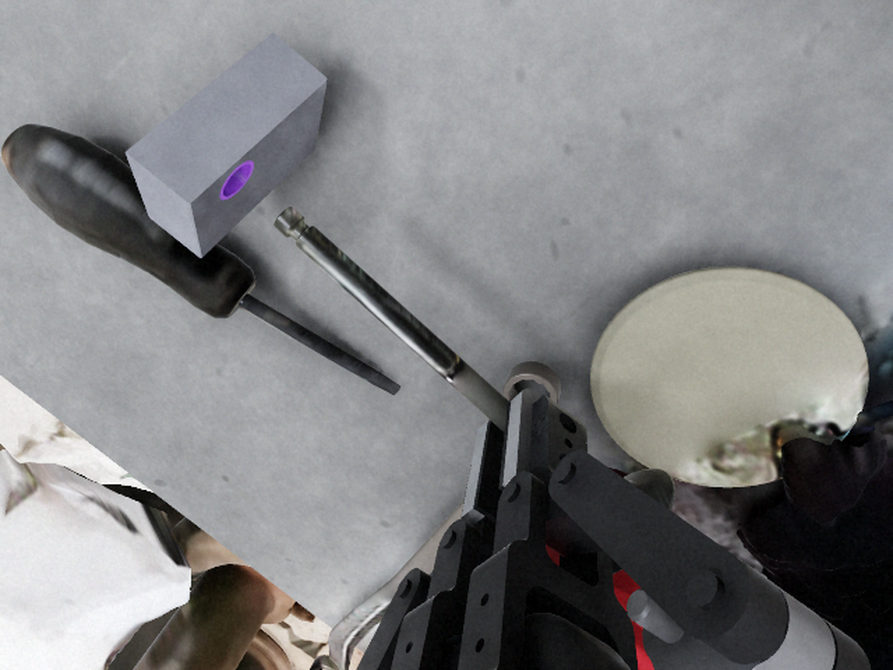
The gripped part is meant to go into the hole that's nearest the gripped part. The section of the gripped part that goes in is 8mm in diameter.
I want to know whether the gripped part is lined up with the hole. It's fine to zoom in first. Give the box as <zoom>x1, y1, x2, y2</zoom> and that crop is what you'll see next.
<zoom>220, 130, 390, 300</zoom>
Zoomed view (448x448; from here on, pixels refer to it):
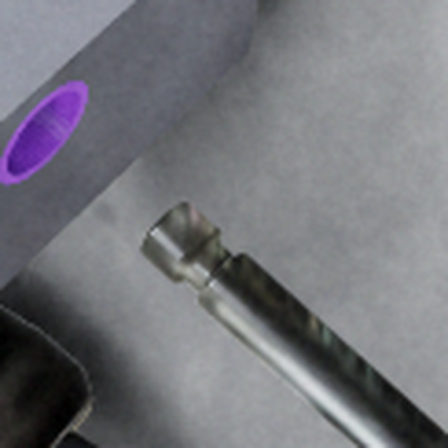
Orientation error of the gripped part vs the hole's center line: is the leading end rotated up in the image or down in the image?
Up
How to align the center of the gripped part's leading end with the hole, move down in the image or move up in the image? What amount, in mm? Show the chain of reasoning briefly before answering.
Leading end at (164, 227), hole at (43, 133)
Gap along the axis ≈ 16.5 mm
Pushed straight in, it lands at (45, 130)
Its miss has a component of 3.3 px up in the image
Scale that way ≈ 9.1 px/mm
Offset = 3.3 / 9.1 = 0.4 mm
So: Down, 0.4 mm
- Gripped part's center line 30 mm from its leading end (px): (367, 409)
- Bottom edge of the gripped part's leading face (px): (139, 253)
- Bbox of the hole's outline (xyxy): [7, 90, 80, 175]
